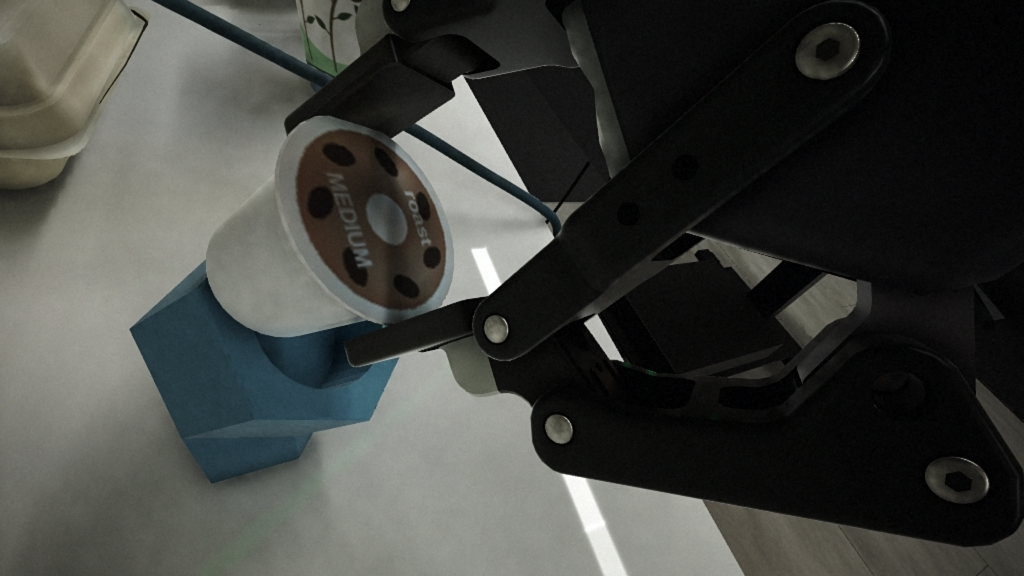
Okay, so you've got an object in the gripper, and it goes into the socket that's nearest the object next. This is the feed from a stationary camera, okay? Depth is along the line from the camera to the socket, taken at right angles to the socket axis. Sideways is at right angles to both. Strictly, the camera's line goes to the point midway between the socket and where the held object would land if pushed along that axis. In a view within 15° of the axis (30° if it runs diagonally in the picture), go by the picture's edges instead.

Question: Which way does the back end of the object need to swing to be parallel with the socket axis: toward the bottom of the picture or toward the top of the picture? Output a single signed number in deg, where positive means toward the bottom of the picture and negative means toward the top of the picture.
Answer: -1
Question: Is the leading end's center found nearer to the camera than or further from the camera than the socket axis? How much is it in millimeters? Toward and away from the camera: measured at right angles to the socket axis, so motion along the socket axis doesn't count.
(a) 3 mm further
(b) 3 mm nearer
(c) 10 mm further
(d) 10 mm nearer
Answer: d
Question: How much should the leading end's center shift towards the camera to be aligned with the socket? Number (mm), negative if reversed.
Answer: -10
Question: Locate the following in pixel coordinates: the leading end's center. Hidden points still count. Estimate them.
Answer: (275, 274)
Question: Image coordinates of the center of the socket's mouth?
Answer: (325, 317)
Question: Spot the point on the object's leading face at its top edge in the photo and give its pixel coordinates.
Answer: (241, 214)
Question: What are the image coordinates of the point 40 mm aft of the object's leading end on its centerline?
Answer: (372, 225)
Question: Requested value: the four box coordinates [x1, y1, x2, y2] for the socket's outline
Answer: [251, 249, 382, 388]
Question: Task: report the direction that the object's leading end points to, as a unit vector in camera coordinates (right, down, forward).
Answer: [-0.83, 0.28, 0.47]
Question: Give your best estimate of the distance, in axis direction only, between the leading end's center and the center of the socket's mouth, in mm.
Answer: 3 mm
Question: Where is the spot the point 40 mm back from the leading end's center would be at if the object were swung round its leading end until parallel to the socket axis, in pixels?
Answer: (369, 223)
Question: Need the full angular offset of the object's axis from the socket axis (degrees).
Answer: 1°
